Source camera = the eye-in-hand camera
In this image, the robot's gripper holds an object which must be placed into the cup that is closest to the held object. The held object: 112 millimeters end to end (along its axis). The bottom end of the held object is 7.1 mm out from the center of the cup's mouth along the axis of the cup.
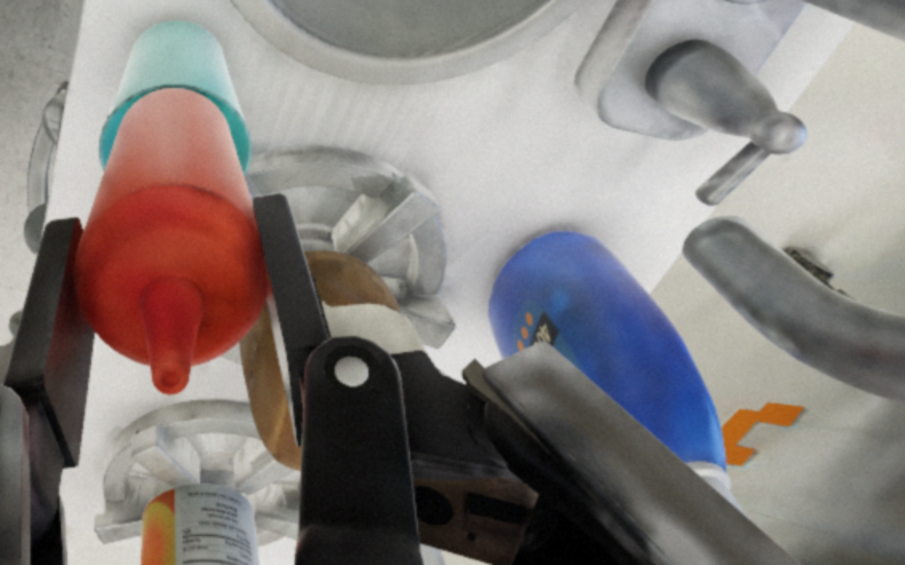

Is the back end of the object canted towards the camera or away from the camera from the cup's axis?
towards
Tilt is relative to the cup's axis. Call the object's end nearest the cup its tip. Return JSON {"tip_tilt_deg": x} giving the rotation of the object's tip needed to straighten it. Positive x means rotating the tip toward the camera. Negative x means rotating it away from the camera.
{"tip_tilt_deg": 15}
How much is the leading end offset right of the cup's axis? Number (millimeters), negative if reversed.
-0.4
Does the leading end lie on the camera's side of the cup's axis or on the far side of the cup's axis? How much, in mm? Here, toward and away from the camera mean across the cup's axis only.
8.5 mm to the camera's side
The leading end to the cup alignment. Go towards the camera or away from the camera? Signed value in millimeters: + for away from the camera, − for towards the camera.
8.5
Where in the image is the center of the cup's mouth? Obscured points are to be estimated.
[175, 153]
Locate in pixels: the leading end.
[174, 141]
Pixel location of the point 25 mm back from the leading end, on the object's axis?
[173, 168]
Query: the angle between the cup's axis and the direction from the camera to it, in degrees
33
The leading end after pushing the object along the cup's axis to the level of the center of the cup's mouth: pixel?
[174, 130]
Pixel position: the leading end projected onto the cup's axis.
[175, 165]
